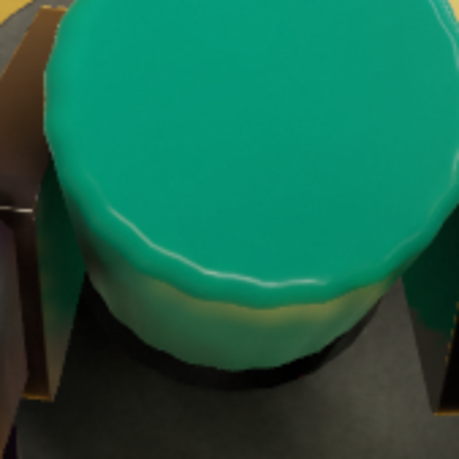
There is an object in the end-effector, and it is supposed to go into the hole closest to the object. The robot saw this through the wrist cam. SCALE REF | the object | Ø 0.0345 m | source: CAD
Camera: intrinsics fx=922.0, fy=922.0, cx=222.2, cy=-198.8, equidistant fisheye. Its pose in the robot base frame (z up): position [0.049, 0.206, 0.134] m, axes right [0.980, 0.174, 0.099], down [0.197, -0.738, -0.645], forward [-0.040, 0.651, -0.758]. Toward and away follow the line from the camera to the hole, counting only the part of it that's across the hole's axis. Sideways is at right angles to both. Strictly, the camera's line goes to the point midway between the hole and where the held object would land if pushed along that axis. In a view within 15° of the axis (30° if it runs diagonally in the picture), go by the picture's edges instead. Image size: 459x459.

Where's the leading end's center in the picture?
x=237, y=218
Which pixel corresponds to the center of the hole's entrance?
x=234, y=232
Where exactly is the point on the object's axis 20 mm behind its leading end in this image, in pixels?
x=250, y=160
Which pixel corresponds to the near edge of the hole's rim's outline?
x=163, y=376
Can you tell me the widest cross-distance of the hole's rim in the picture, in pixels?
327
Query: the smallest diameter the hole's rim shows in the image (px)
305
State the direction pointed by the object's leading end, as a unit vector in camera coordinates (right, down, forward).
[-0.04, 0.66, 0.75]
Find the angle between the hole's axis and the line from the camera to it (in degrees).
15
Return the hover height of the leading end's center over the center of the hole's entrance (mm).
4.5
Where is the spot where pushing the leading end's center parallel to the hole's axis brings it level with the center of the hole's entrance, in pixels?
x=232, y=228
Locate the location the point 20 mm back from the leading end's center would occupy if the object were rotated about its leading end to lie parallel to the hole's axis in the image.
x=262, y=164
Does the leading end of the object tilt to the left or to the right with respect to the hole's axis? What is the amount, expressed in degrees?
3° right
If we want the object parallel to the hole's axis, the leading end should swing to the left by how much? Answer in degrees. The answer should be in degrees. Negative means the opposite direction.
3
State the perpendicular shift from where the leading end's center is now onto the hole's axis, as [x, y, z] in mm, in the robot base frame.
[0.2, -0.4, 0.0]
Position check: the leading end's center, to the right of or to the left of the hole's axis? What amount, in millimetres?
0.3 mm left
